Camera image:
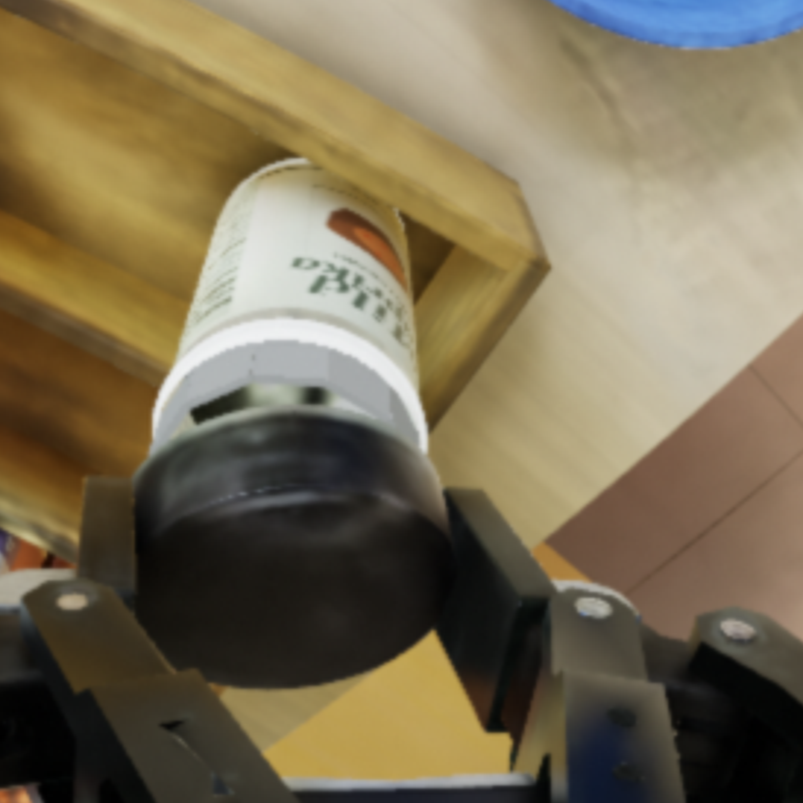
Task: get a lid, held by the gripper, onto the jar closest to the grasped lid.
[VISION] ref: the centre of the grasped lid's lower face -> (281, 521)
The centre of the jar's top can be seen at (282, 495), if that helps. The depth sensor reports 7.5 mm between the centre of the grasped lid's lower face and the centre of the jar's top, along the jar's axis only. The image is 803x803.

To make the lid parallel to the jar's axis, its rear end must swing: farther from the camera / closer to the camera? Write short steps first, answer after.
Leading end at (281, 521)
10 mm back along its center line: (286, 571)
If it were straight, that would be at (276, 561)
The difference has a component of 10.5 px farther from the camera
At about 5.12 px/mm, that's 10.5 / 5.12 = 2.1 mm
Its rear end leans asin(2.1 / 10) = 12° that way, so its leading end points closer to the camera
=> Closer
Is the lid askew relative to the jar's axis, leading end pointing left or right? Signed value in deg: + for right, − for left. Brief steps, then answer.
Leading end at (281, 521)
10 mm back along its center line: (286, 571)
If it were straight, that would be at (276, 561)
The difference has a component of 11.9 px right
At about 6.62 px/mm, that's 11.9 / 6.62 = 1.8 mm
Its rear end leans asin(1.8 / 10) = 10° that way, so its leading end points left
=> -10
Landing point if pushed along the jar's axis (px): (284, 493)
